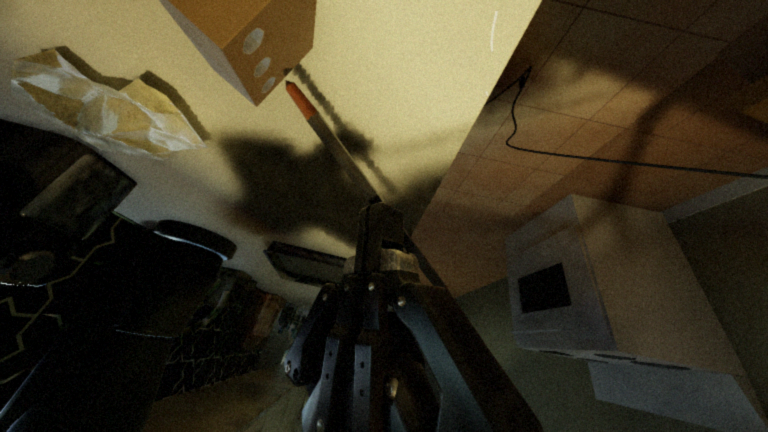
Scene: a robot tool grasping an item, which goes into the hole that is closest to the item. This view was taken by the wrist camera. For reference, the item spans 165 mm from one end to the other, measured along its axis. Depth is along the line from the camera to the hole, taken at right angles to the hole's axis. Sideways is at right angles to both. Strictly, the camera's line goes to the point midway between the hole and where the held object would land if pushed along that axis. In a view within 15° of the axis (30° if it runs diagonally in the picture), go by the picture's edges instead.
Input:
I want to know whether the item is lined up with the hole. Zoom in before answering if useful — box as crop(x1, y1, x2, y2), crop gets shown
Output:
crop(220, 10, 350, 140)
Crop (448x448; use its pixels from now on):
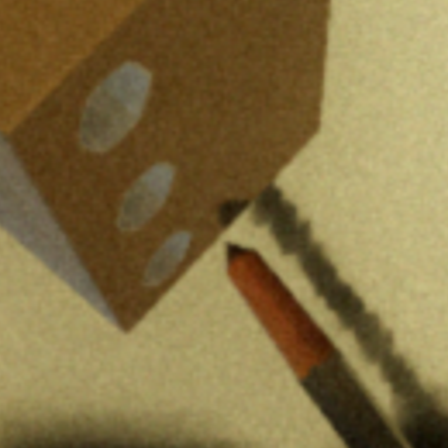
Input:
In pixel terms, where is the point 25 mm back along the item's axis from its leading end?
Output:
(351, 408)
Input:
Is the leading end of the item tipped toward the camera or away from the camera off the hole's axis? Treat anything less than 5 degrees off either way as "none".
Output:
none
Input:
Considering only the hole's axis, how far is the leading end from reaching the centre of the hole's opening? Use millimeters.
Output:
8.1 mm
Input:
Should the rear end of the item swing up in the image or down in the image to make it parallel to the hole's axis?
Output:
up
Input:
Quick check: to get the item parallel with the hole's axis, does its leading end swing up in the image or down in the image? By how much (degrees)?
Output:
down, 11 degrees
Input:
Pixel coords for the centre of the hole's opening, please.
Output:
(146, 197)
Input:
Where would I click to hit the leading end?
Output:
(225, 241)
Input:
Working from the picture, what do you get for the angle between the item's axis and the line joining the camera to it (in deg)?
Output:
77 degrees
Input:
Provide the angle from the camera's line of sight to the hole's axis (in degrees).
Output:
71 degrees
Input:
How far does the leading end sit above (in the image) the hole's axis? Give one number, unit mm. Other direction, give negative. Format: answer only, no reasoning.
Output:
3.0
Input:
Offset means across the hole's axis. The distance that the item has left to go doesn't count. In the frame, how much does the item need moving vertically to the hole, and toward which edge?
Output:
3.0 mm, toward the bottom edge
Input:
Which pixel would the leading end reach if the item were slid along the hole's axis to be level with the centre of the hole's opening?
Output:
(171, 188)
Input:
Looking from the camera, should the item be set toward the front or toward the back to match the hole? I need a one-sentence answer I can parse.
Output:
It should be set toward the front.
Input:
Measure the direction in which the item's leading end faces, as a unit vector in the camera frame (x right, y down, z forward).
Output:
[-0.56, -0.73, -0.39]
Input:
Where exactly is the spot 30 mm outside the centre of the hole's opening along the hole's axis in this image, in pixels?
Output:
(341, 382)
